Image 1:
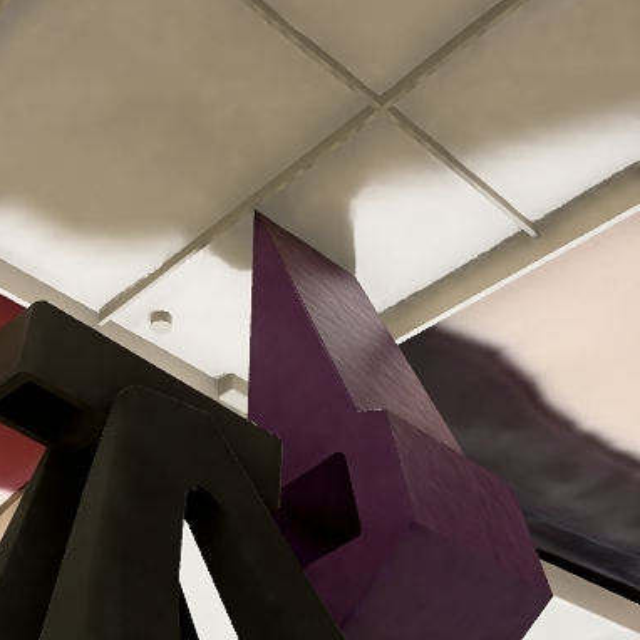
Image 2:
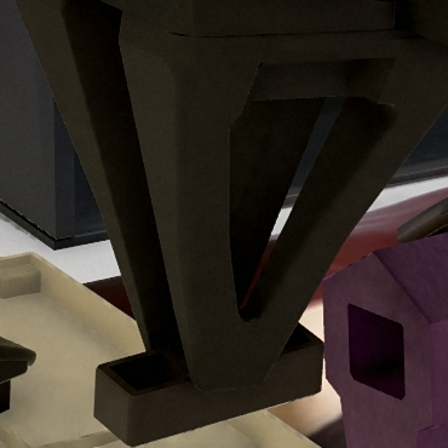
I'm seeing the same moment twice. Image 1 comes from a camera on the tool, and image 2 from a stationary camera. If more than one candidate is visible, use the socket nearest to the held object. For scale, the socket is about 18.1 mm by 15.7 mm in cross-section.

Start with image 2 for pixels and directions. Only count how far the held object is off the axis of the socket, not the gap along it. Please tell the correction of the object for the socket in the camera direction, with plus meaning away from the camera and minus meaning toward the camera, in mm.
-1 mm
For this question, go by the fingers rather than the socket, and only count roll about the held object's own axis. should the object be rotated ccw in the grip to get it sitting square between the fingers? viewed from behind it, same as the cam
yes
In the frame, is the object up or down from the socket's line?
It's up from the line in the frame.
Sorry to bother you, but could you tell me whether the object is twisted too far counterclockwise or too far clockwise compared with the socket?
Clockwise
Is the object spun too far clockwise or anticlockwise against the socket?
clockwise
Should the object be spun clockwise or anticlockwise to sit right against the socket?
anticlockwise
